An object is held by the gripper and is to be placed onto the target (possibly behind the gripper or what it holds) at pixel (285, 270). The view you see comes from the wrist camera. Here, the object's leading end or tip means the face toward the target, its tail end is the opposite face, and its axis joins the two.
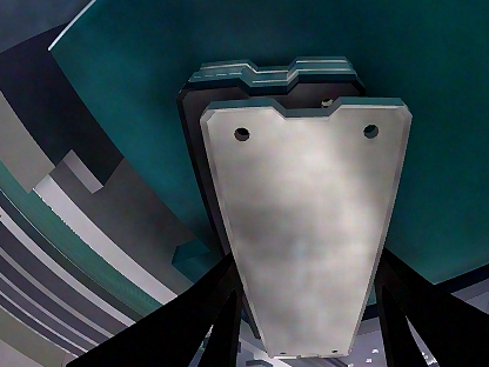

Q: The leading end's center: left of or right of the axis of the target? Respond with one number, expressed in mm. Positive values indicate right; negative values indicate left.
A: 9.4
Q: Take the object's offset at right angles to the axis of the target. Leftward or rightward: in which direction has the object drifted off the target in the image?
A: Rightward
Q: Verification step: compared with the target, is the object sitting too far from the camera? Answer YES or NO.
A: YES
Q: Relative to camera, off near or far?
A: Far
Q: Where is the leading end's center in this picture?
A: [308, 289]
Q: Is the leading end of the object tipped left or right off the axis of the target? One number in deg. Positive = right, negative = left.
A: 1
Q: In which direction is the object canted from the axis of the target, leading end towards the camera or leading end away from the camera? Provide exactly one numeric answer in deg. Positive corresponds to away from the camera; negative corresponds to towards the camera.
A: 1
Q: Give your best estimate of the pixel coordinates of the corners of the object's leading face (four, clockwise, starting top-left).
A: [201, 102], [409, 98], [348, 350], [268, 352]
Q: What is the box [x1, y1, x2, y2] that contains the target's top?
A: [173, 78, 367, 338]
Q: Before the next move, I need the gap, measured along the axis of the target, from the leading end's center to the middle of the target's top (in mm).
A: 8.6
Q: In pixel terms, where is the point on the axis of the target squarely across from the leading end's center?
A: [285, 287]
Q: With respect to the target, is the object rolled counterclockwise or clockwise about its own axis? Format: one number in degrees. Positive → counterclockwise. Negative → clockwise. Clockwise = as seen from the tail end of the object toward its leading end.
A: 0
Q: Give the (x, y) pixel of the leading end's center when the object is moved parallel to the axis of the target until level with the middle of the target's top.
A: [307, 272]
